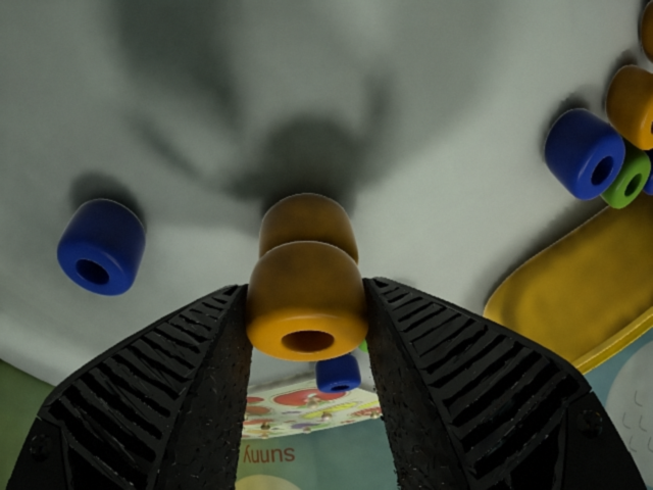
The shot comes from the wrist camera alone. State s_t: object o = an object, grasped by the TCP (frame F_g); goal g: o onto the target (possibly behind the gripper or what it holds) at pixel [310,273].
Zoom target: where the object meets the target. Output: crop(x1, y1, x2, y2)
crop(190, 190, 410, 410)
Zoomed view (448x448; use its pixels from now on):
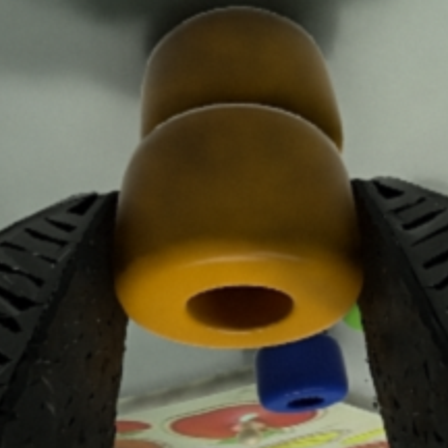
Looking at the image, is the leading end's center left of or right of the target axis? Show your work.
Leading end at [234, 171], target at [245, 170]
Gap along the axis ≈ 2.4 mm
Pushed straight on, it lands at [233, 156]
Its miss has a component of 10.2 px left
Scale that way ≈ 7.69 px/mm
Offset = 10.2 / 7.69 = 1.3 mm
Answer: left
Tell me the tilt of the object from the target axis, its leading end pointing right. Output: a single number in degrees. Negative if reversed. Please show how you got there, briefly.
Leading end at [234, 171]
10 mm back along its center line: [237, 239]
If it were straight, that would be at [242, 239]
The difference has a component of 5.0 px left
At about 8.65 px/mm, that's 5.0 / 8.65 = 0.6 mm
Its tail end leans asin(0.6 / 10) = 3° that way, so its leading end points right
Answer: +3
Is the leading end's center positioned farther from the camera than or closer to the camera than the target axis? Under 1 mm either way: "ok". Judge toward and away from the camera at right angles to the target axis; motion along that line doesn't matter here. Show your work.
Leading end at [234, 171], target at [245, 170]
Gap along the axis ≈ 2.4 mm
Pushed straight on, it lands at [233, 156]
Its miss has a component of 15.3 px closer to the camera
Scale that way ≈ 4.74 px/mm
Offset = 15.3 / 4.74 = 3.2 mm
Answer: closer
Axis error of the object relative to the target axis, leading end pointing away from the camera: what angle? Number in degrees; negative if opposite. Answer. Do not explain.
0
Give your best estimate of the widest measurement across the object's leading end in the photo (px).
211 px
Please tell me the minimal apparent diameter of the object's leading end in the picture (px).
130 px
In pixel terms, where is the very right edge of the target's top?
[342, 159]
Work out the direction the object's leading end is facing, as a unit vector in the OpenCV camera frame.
[-0.07, -0.73, 0.68]
